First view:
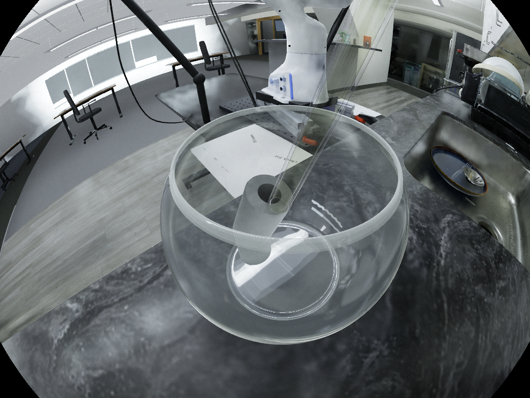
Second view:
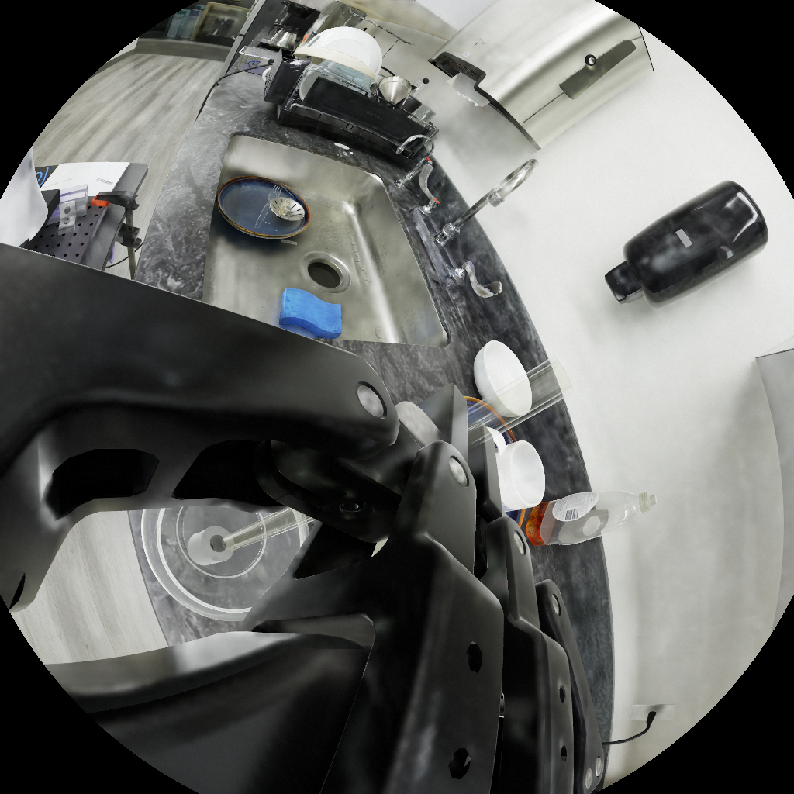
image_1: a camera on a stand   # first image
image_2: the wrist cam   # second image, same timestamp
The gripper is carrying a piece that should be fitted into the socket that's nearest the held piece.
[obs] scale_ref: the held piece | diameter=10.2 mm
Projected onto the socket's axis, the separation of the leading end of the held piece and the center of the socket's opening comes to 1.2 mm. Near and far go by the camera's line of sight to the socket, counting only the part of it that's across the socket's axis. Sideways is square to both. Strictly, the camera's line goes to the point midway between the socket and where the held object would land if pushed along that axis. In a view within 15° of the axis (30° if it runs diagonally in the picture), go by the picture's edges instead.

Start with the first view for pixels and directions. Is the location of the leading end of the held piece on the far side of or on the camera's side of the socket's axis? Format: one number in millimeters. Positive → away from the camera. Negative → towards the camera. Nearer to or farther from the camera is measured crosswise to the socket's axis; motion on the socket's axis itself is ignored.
-4.8

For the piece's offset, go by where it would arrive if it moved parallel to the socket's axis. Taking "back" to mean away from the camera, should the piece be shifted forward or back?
back

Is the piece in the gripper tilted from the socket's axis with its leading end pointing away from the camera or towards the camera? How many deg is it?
1 deg towards

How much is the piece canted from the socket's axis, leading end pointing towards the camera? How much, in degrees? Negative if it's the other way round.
1
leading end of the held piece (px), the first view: (278, 204)
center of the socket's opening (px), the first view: (269, 193)
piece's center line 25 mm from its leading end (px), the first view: (297, 166)
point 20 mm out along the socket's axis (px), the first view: (283, 164)
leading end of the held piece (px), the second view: (229, 543)
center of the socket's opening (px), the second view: (218, 543)
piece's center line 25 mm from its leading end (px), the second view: (241, 538)
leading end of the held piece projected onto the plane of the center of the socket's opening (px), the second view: (228, 543)
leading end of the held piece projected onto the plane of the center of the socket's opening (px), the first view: (277, 206)
